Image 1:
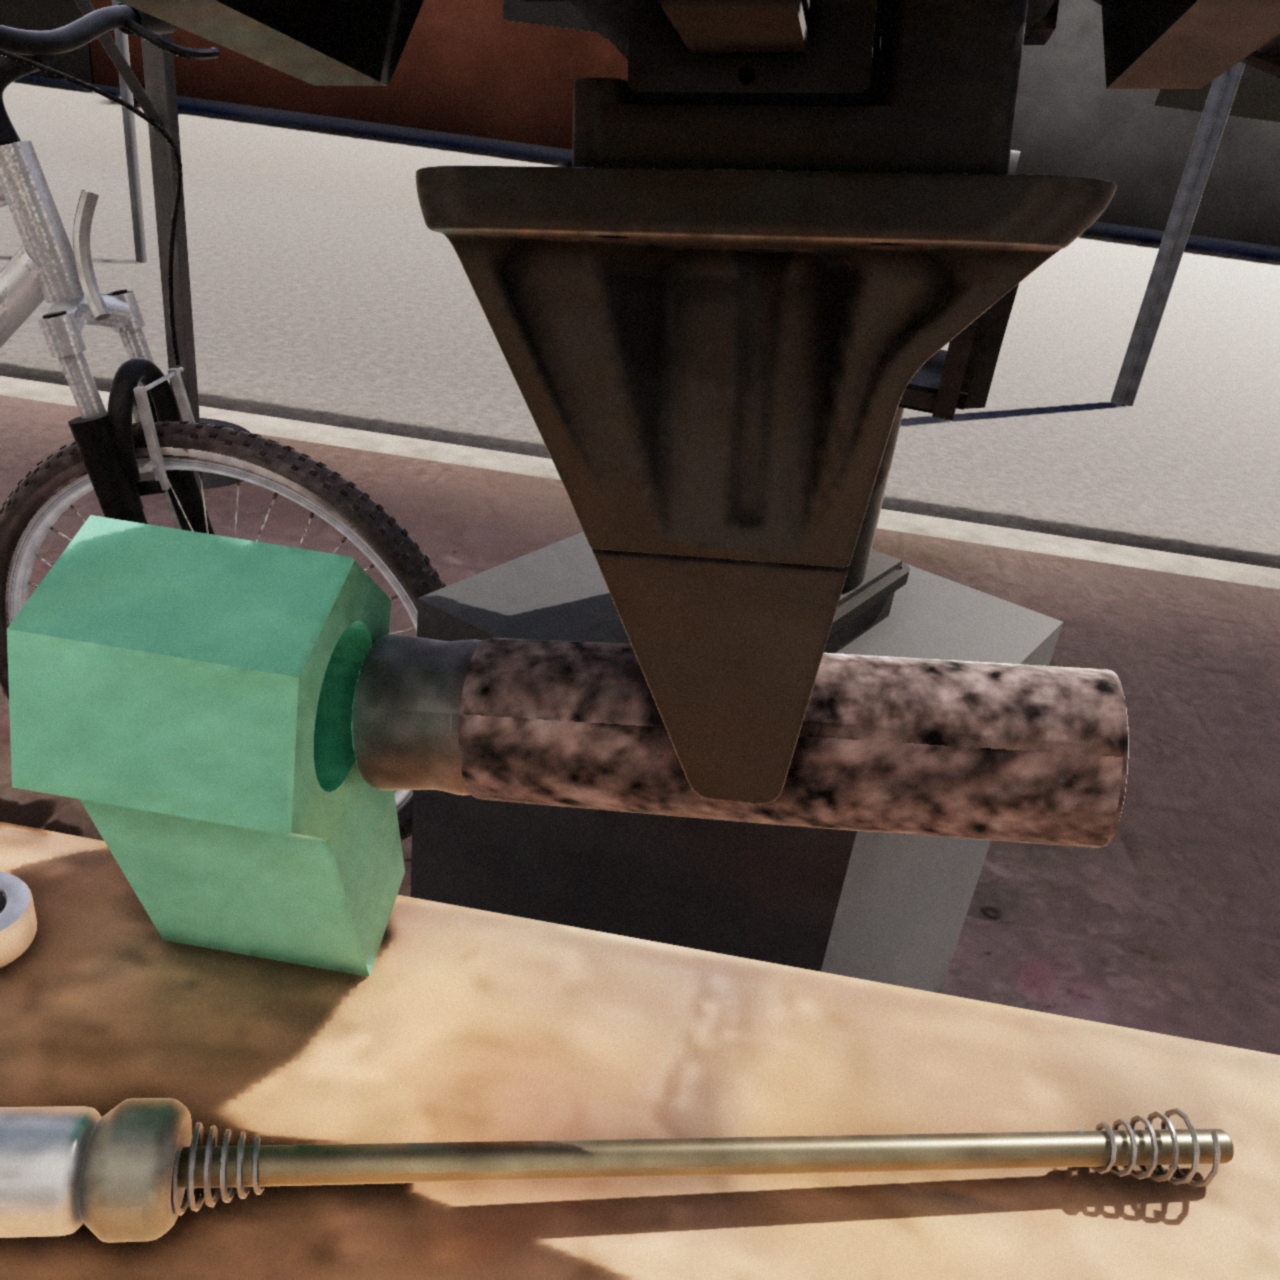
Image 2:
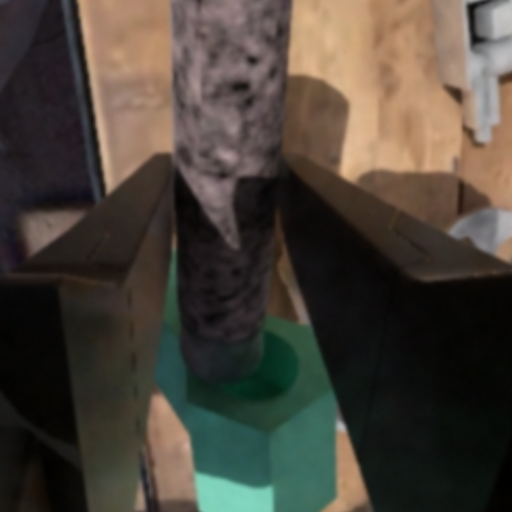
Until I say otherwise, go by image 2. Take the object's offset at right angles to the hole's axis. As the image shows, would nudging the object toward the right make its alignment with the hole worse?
No

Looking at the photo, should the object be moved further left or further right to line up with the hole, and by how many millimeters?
Further right, 8.4 mm

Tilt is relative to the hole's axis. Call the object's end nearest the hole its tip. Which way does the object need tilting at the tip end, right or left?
Right

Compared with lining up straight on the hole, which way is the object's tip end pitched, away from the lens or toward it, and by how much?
Away from the lens, 7°

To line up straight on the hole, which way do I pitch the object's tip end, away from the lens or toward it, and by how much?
Toward the lens, 7°

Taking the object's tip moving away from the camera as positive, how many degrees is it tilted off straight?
7°

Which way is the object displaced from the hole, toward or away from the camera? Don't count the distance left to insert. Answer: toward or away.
away
